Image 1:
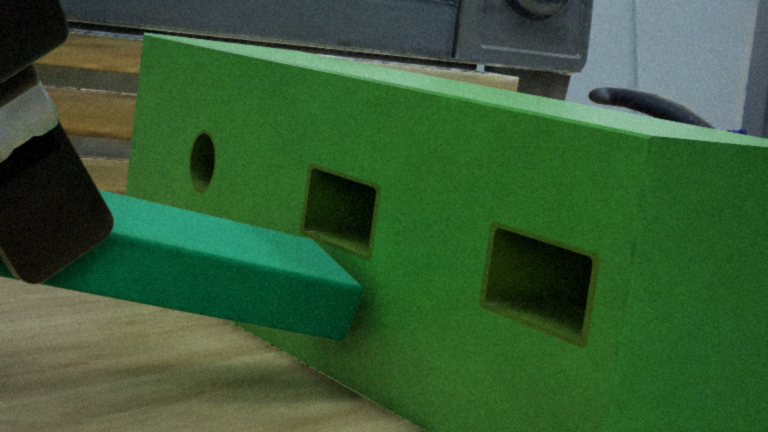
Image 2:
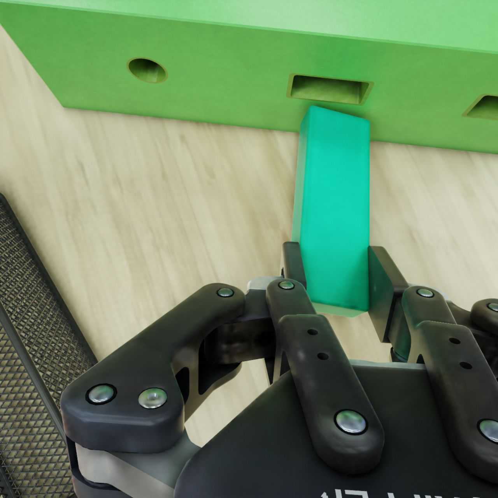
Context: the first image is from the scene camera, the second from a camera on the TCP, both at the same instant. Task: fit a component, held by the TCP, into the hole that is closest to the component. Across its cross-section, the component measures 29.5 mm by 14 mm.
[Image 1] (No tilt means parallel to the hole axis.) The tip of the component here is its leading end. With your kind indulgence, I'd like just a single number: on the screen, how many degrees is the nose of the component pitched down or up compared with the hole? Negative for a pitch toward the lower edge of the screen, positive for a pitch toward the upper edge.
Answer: -9°
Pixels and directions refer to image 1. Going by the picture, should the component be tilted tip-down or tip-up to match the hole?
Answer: tip-up
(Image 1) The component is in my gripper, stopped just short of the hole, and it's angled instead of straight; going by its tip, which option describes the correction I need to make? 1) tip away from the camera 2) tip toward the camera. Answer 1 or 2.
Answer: 2
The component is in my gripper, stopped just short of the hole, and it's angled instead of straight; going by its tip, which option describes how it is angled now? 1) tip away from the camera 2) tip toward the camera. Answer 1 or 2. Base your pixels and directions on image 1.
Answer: 1
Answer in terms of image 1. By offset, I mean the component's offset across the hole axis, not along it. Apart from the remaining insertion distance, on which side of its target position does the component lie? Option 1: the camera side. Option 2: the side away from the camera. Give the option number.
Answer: 1
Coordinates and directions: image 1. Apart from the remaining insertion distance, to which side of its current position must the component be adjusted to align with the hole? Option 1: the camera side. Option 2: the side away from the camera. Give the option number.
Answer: 2
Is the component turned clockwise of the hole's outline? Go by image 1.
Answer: Yes.
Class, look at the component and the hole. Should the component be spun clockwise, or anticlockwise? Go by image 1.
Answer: anticlockwise
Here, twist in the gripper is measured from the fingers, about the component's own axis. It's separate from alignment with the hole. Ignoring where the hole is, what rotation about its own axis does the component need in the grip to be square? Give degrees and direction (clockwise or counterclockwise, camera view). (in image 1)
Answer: 13° counterclockwise
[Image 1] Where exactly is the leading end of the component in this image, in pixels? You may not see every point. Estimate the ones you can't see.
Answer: (329, 289)
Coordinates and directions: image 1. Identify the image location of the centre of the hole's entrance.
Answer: (338, 210)
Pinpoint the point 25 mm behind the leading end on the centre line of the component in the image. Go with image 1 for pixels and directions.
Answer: (235, 269)
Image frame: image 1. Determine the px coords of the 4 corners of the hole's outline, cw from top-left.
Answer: (311, 167), (376, 188), (367, 256), (303, 231)
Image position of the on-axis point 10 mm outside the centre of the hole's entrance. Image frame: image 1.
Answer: (301, 208)
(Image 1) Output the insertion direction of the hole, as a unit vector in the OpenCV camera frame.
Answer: [0.85, 0.05, 0.53]
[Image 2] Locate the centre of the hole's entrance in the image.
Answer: (328, 90)
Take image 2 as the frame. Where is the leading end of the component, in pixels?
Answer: (334, 121)
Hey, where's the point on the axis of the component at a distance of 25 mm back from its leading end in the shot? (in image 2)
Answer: (332, 166)
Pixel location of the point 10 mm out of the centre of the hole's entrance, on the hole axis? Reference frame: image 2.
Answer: (326, 111)
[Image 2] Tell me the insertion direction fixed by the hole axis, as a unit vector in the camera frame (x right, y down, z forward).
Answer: [0.11, -0.97, 0.23]
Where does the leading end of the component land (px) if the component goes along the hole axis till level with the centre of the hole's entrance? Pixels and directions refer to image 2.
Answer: (335, 114)
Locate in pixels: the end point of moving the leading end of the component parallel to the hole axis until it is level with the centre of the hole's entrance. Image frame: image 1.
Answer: (342, 290)
